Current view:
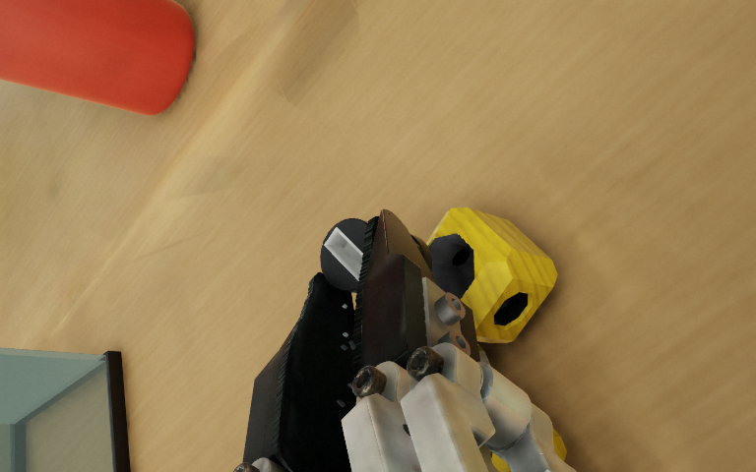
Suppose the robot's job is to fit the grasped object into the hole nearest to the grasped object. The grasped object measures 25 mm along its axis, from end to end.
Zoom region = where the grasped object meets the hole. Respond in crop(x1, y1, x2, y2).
crop(280, 150, 550, 420)
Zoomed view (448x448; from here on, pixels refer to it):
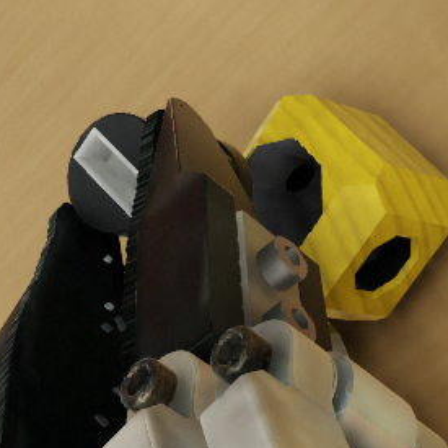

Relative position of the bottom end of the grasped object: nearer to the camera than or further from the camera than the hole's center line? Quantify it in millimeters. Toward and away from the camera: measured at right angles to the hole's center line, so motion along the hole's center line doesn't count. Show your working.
Leading end at [211, 194], hole at [274, 197]
Gap along the axis ≈ 7.5 mm
Pushed straight in, it lands at [243, 200]
Its miss has a component of 30.1 px further from the camera
Scale that way ≈ 4.86 px/mm
Offset = 30.1 / 4.86 = 6.2 mm
So: further, 6.2 mm

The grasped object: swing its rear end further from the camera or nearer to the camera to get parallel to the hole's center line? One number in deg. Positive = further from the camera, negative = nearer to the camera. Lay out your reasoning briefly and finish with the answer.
Leading end at [211, 194]
20 mm back along its center line: [136, 177]
If it were straight, that would be at [119, 174]
The difference has a component of 16.0 px nearer to the camera
At about 4.82 px/mm, that's 16.0 / 4.82 = 3.3 mm
Its rear end leans asin(3.3 / 20) = 9° that way, so its leading end points further from the camera
So: 9

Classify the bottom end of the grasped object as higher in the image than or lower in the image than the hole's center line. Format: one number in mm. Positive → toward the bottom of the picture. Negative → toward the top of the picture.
1.6
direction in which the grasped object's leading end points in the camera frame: [0.57, 0.15, 0.81]
